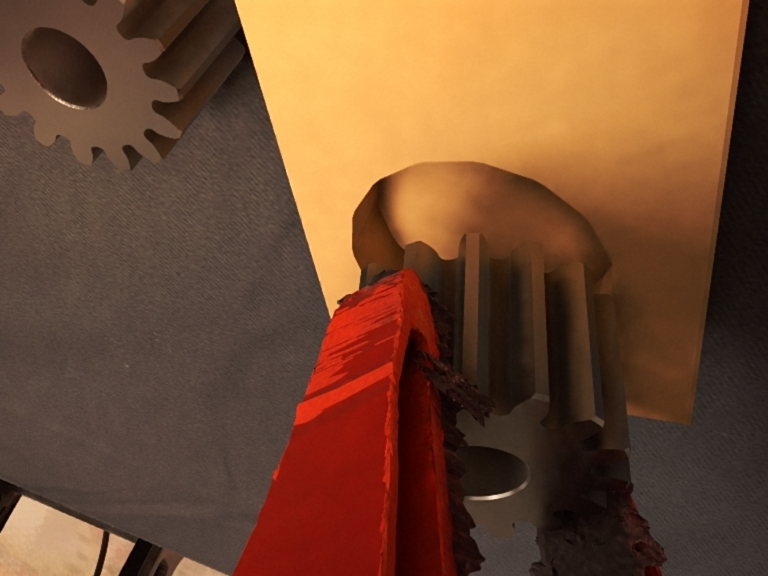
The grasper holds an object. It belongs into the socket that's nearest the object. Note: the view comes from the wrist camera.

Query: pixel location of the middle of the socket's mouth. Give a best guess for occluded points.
x=476, y=267

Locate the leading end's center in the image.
x=476, y=325

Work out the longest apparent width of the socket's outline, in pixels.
268 px

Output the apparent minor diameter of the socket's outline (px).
183 px

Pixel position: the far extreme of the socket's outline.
x=449, y=344

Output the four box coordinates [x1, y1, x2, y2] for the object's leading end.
[341, 232, 615, 398]

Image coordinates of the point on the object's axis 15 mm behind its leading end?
x=474, y=407

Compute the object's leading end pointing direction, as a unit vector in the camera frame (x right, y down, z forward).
[0.08, -0.77, 0.63]

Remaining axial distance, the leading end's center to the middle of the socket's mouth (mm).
11 mm

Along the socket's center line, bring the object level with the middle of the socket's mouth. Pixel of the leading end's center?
x=494, y=274

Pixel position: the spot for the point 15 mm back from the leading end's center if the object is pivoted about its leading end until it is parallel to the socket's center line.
x=449, y=401
